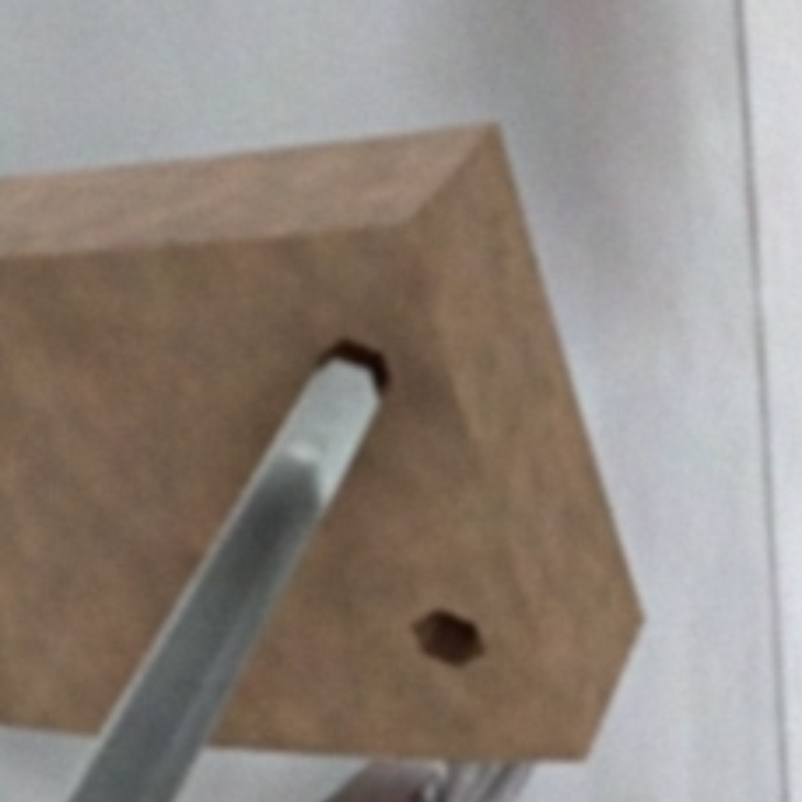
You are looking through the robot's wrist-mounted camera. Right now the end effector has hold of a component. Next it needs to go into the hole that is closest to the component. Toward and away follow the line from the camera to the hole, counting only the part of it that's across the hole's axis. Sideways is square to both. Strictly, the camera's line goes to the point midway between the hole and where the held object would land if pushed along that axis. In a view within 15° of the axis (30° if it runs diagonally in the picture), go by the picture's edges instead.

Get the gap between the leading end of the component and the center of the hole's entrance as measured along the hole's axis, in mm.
3
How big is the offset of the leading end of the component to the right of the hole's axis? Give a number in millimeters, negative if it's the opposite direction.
0
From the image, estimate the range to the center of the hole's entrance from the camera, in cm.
16.4 cm
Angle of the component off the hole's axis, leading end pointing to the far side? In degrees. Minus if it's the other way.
8
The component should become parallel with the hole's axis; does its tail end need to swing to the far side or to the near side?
Far side
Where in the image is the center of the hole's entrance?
(354, 373)
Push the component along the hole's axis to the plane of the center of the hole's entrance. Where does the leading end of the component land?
(357, 374)
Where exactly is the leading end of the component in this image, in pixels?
(345, 389)
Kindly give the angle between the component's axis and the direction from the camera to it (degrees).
32
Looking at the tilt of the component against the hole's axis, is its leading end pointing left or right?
Left
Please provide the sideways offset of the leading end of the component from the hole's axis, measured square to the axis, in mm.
0
